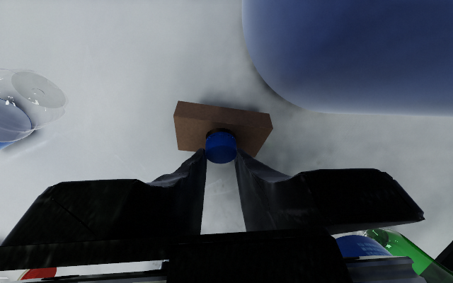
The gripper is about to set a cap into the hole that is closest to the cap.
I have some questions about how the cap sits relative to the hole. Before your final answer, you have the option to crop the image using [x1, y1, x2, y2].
[160, 100, 260, 200]
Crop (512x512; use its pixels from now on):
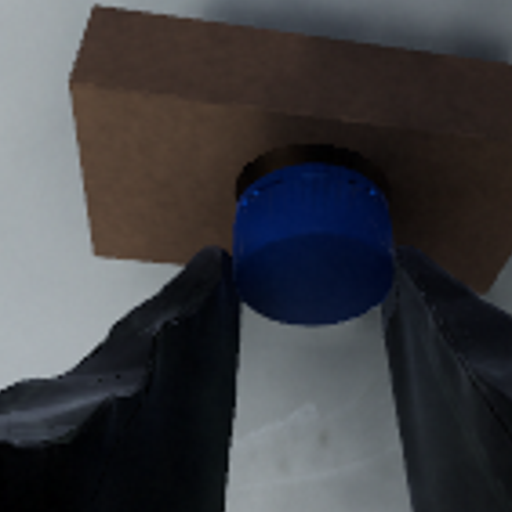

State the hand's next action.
Tilt the cap's back end 3 degrees left and 5 degrees to the far side, pivoting on its leading end. Shift the cap 0.6 mm to the near side. Then push it straight in.
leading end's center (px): [312, 218]
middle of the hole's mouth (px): [313, 196]
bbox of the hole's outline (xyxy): [234, 143, 391, 242]
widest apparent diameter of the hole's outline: 157 px
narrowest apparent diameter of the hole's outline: 98 px
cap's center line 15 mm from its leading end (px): [314, 281]
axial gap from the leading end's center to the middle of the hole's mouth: 4.9 mm
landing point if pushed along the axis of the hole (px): [312, 198]
